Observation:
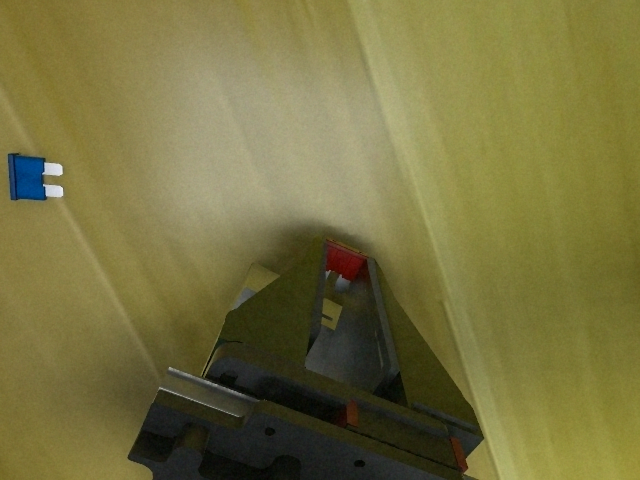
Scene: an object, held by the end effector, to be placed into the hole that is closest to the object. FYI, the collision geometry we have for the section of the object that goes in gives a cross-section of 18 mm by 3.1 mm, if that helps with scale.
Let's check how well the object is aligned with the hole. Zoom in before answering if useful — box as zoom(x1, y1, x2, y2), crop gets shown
zoom(260, 210, 400, 350)
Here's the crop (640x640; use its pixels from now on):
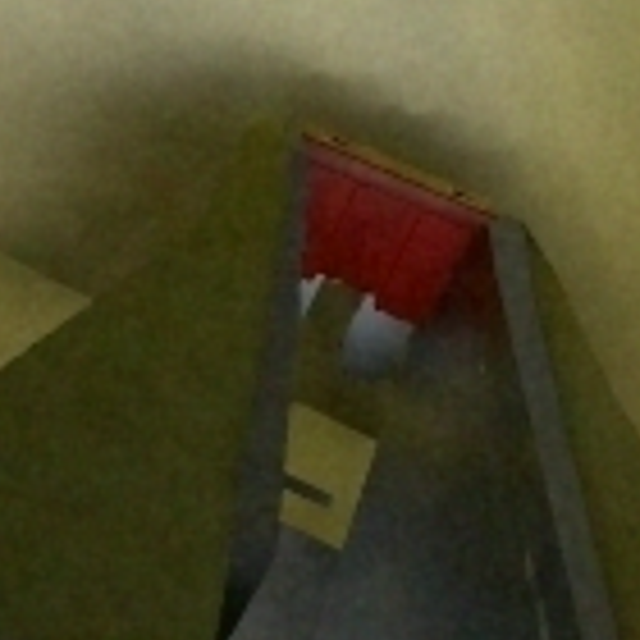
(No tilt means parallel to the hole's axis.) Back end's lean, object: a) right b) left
b
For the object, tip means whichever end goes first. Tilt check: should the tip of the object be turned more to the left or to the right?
left
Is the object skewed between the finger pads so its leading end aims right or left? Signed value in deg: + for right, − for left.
+2
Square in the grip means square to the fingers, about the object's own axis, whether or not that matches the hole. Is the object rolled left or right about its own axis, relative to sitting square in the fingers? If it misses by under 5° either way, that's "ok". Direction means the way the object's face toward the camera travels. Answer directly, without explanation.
ok
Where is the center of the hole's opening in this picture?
(248, 461)
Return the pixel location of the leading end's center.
(309, 357)
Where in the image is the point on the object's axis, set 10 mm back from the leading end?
(356, 261)
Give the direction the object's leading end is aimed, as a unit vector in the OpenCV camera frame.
[-0.41, 0.89, 0.22]
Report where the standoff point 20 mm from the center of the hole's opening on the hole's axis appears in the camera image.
(356, 282)
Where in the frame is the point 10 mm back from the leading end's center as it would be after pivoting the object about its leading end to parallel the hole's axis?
(365, 266)
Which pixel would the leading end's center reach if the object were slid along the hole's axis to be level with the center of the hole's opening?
(244, 466)
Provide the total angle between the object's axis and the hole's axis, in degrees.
5
